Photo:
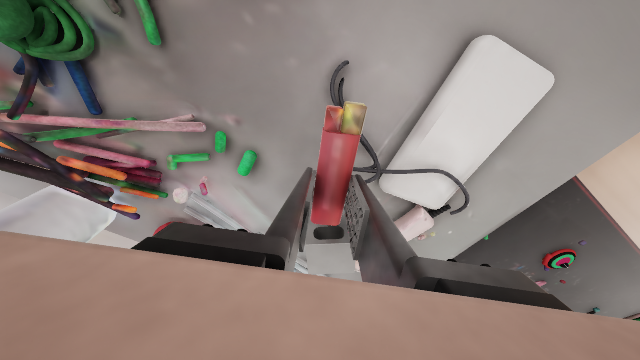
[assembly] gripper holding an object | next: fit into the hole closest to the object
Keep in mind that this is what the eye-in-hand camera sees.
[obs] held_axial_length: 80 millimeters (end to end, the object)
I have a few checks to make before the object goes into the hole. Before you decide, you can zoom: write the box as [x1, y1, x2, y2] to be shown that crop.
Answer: [240, 120, 400, 280]
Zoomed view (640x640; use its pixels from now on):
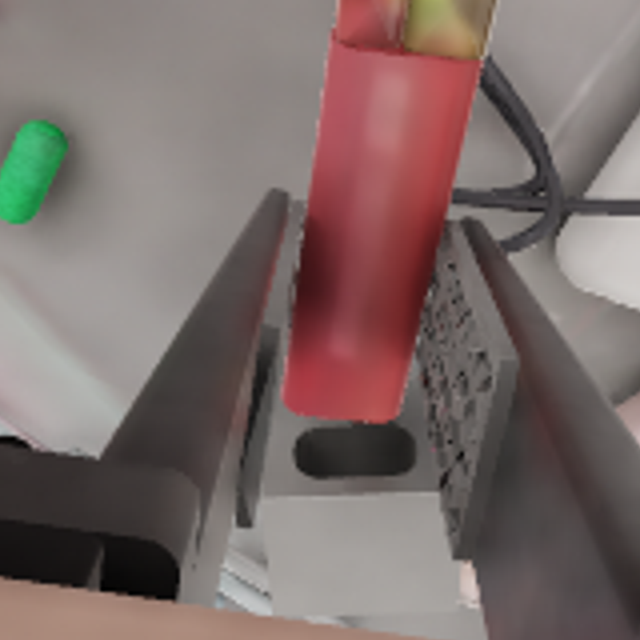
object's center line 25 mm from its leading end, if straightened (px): (337, 284)
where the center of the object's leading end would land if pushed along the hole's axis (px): (342, 470)
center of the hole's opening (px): (355, 450)
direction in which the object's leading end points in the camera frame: [-0.13, 0.85, 0.51]
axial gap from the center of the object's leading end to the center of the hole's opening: 16.8 mm
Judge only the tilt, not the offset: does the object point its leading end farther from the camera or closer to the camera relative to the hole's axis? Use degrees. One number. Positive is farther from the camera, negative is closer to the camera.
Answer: 0.1
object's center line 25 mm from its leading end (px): (362, 285)
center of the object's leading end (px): (340, 402)
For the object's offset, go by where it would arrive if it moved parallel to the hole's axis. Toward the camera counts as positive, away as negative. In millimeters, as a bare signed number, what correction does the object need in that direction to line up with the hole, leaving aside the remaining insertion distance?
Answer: -4.9
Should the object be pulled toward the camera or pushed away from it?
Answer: pushed
